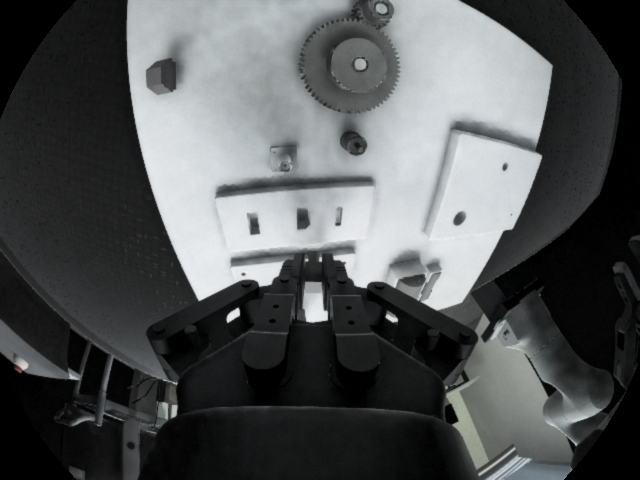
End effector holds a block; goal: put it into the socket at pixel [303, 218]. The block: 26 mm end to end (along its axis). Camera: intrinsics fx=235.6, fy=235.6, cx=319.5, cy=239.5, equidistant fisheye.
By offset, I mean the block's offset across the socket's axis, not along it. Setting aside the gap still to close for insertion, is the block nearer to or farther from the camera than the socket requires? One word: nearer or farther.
farther
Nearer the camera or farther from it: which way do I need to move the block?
Nearer the camera.
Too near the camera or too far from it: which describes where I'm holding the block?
Too far from it.
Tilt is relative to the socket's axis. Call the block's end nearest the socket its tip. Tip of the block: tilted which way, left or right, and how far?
14° to the right
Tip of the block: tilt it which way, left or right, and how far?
14° to the left
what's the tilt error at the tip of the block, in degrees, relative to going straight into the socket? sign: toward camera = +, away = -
+15°
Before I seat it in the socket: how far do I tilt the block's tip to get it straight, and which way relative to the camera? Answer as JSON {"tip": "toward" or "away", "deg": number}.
{"tip": "away", "deg": 15}
